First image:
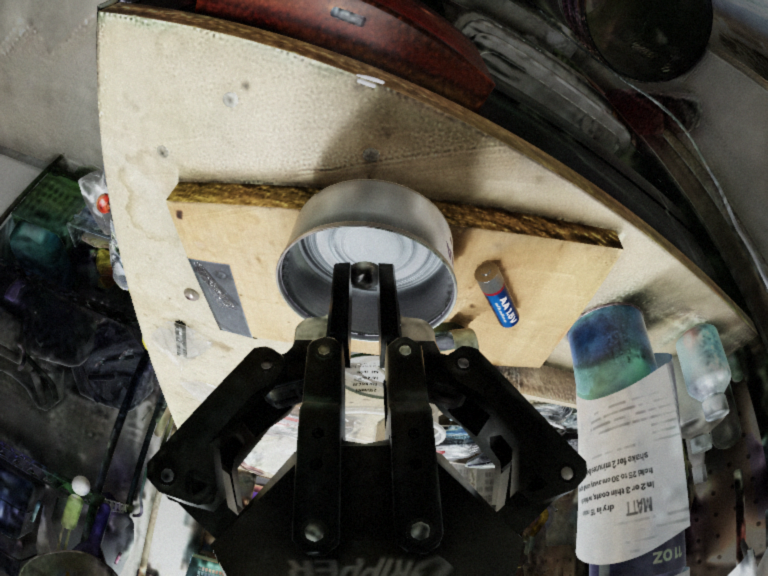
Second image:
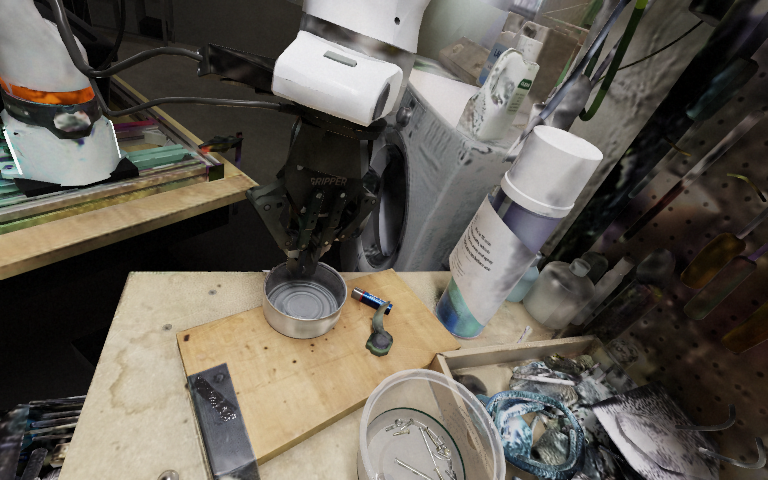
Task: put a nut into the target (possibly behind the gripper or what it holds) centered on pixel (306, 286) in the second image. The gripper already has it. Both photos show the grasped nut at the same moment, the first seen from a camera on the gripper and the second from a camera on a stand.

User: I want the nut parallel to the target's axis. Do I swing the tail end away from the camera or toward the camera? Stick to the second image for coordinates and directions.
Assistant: Toward
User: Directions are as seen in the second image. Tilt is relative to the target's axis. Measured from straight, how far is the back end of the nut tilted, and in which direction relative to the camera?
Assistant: 5°, away from the camera
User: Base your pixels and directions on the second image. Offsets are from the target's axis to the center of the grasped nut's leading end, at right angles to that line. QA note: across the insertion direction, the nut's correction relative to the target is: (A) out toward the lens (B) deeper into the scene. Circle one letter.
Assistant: A
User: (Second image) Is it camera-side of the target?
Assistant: No.
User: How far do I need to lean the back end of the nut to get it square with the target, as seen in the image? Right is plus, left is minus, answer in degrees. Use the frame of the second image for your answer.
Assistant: -4°
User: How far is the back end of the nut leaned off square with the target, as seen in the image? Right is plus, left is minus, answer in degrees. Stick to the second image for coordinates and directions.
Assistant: 4°
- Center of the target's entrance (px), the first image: (364, 293)
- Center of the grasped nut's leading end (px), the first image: (364, 273)
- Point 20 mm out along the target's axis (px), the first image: (359, 329)
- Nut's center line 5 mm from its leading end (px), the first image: (364, 282)
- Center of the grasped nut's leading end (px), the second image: (298, 270)
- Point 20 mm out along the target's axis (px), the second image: (309, 273)
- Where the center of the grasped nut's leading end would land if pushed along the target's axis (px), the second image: (298, 273)
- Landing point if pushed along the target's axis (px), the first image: (366, 263)
